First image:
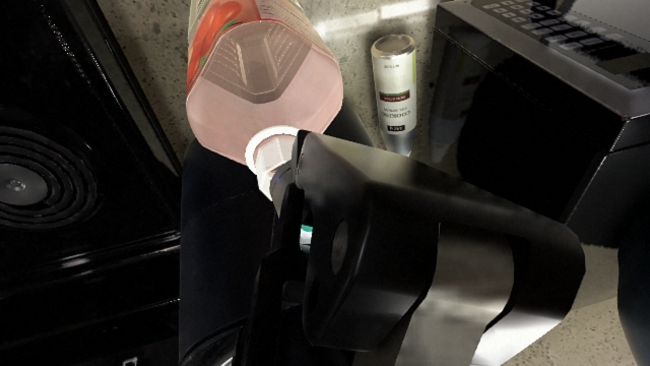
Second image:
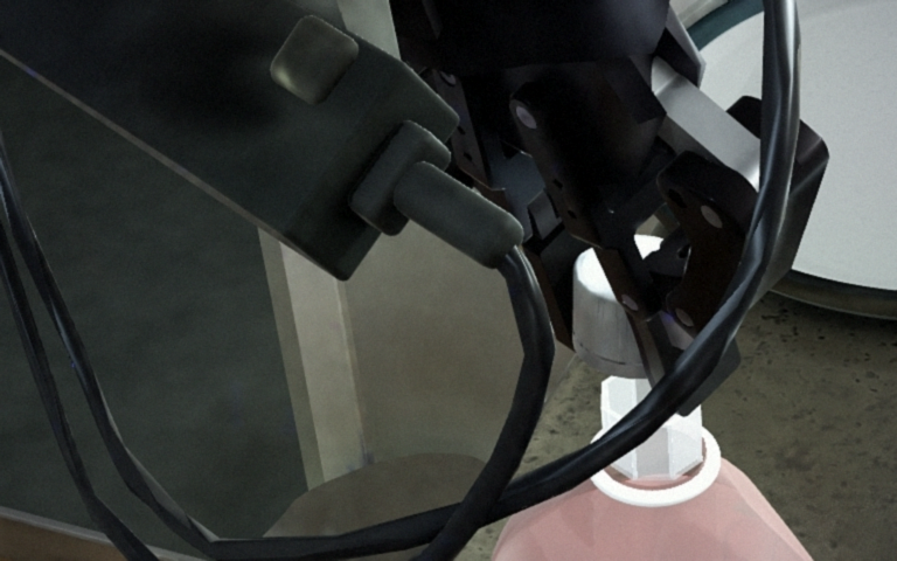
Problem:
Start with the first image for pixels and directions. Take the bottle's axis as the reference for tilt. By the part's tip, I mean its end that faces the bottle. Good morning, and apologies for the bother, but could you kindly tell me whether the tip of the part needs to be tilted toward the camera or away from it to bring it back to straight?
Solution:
Away
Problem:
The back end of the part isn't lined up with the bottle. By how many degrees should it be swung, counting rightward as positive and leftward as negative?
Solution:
-5°
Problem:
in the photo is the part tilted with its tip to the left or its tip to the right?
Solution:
left
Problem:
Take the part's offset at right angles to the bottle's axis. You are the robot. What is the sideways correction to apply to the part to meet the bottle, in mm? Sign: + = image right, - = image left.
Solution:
-7.8 mm
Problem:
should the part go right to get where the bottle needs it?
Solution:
no
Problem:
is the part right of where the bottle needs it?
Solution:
yes
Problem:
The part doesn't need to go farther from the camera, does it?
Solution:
Yes, it does.
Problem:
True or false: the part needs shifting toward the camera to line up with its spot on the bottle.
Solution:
False
